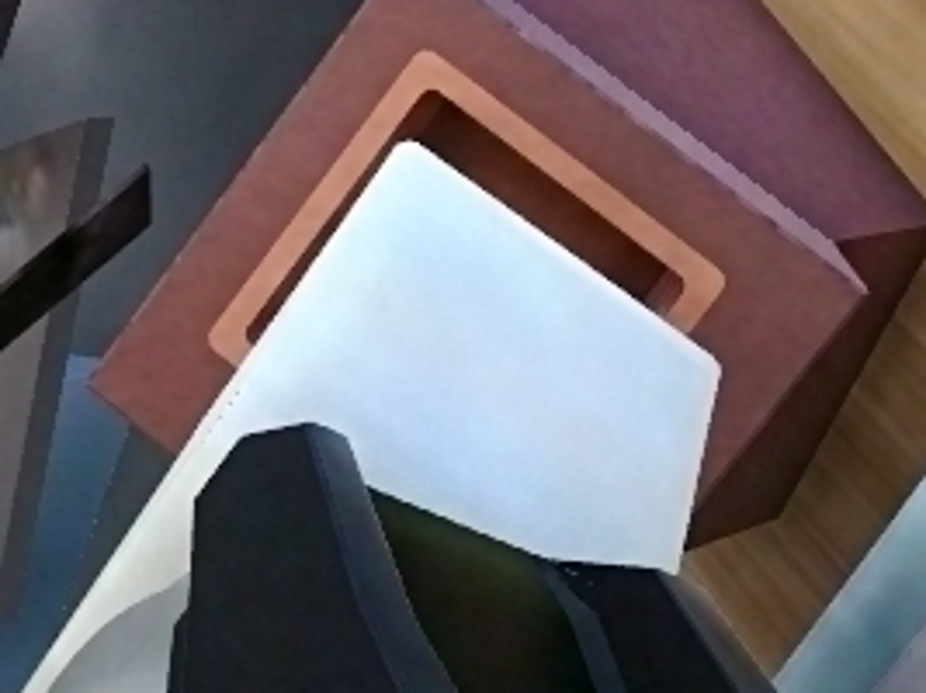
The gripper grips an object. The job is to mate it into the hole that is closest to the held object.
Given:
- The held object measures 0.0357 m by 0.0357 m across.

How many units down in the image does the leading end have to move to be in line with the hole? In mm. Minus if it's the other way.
-1.8
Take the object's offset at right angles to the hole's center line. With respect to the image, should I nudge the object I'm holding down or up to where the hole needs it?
up
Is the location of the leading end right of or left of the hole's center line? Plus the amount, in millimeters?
right, 3.7 mm
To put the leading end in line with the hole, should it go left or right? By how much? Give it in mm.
left, 3.7 mm
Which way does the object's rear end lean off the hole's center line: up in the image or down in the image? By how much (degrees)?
down, 6.8 degrees
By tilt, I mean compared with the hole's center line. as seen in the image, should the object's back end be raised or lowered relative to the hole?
it should be raised.
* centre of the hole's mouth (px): (461, 311)
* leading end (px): (457, 391)
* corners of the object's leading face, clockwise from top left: (410, 132), (724, 359), (503, 639), (205, 421)
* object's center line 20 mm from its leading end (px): (418, 477)
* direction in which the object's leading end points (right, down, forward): [0.14, -0.16, 0.98]
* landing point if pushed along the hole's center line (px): (494, 327)
